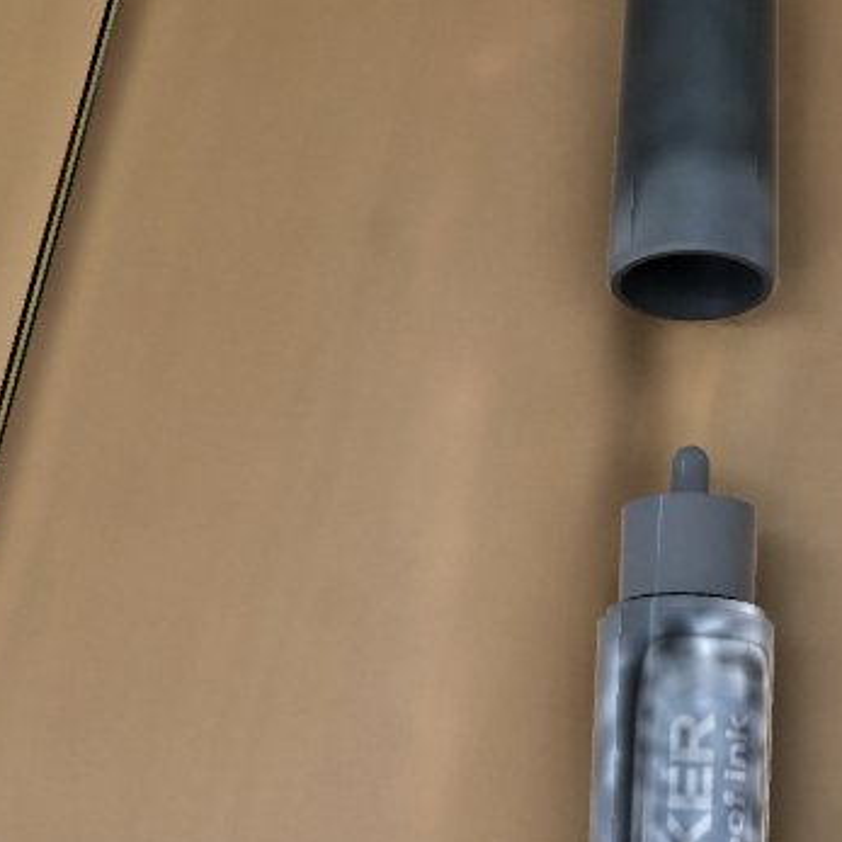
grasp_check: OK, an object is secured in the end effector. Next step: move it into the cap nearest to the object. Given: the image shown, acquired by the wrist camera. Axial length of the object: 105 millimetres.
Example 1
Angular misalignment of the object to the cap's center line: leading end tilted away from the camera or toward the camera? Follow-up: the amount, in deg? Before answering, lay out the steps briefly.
If it were straight, the object would be seen about 70° from end-on
It's seen about 72° from end-on
Its rear end leans 72 - 70 = 2° away from the camera, so its leading end points toward the camera
So: Toward, 2 degrees
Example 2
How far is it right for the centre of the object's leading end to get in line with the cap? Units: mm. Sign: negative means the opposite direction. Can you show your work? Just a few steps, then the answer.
Leading end at (691, 445), cap at (691, 287)
Gap along the axis ≈ 19.2 mm
Pushed straight in, it lands at (696, 275)
Its miss has a component of 4.7 px right
Scale that way ≈ 9.08 px/mm
Offset = 4.7 / 9.08 = 0.5 mm
So: -0.5
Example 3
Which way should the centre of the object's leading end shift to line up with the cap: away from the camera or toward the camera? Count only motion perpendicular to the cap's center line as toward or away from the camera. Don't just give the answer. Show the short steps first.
Leading end at (691, 445), cap at (691, 287)
Gap along the axis ≈ 19.2 mm
Pushed straight in, it lands at (696, 275)
Its miss has a component of 12.1 px toward the camera
Scale that way ≈ 4.05 px/mm
Offset = 12.1 / 4.05 = 3.0 mm
So: Away
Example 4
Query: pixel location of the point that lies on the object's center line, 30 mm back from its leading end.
(681, 720)
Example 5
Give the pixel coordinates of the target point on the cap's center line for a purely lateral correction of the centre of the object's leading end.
(686, 455)
